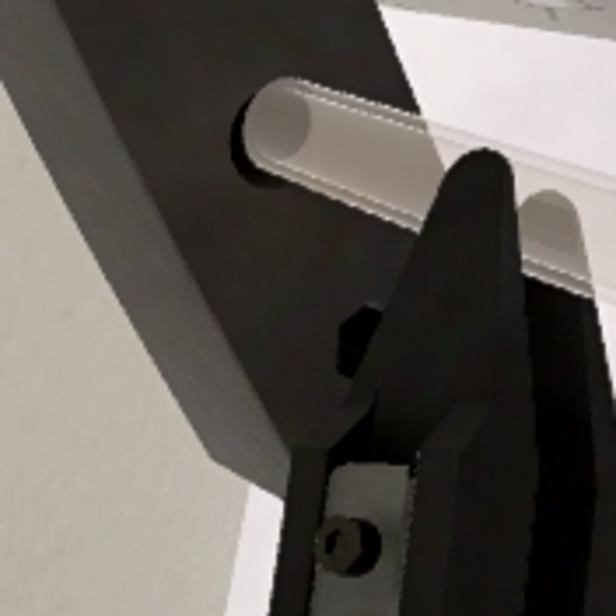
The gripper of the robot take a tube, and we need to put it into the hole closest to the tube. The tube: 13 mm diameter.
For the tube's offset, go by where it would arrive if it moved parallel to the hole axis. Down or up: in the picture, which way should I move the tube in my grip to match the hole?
down
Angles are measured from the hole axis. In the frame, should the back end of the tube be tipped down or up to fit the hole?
up
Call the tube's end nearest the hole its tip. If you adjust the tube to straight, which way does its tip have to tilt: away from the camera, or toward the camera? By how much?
Away from the camera, 5 degrees
